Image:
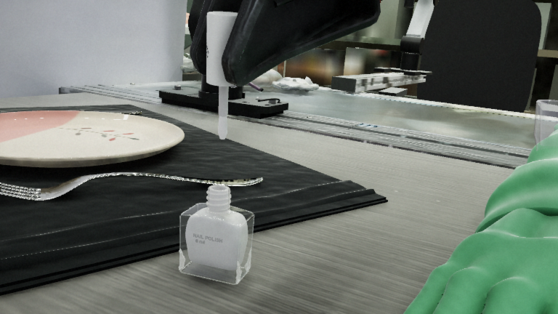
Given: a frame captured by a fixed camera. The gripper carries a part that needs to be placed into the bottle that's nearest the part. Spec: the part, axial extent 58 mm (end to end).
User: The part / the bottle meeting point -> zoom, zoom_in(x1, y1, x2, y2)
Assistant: zoom_in(150, 60, 320, 230)
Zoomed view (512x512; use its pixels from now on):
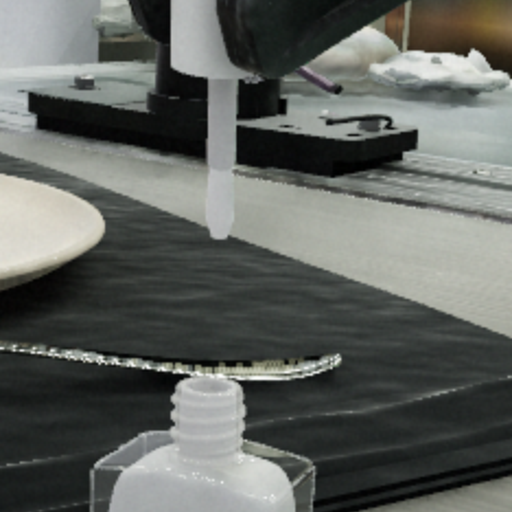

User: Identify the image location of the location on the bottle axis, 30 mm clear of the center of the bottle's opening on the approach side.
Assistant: (218, 199)

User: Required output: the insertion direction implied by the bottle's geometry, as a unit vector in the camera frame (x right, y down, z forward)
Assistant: [-0.08, 0.97, 0.24]

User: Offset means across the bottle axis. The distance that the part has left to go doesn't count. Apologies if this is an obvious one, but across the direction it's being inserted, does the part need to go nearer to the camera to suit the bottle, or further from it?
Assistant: nearer

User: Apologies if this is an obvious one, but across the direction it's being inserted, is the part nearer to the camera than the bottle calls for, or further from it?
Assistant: further

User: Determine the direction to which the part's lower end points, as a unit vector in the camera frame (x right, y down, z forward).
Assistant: [-0.06, 0.93, 0.36]

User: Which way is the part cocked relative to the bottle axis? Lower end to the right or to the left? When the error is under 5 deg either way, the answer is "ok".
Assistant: ok

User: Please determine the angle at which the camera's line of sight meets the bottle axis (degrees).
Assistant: 72.4

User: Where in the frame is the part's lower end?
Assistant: (219, 236)

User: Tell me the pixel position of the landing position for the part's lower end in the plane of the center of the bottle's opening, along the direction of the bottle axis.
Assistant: (212, 381)

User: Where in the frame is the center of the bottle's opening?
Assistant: (209, 385)

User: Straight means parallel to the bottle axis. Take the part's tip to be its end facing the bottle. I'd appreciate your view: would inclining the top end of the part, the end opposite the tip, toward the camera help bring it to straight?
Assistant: No

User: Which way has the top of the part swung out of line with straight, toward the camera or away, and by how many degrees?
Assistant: Toward the camera, 7.5°

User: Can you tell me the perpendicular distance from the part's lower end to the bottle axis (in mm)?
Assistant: 2
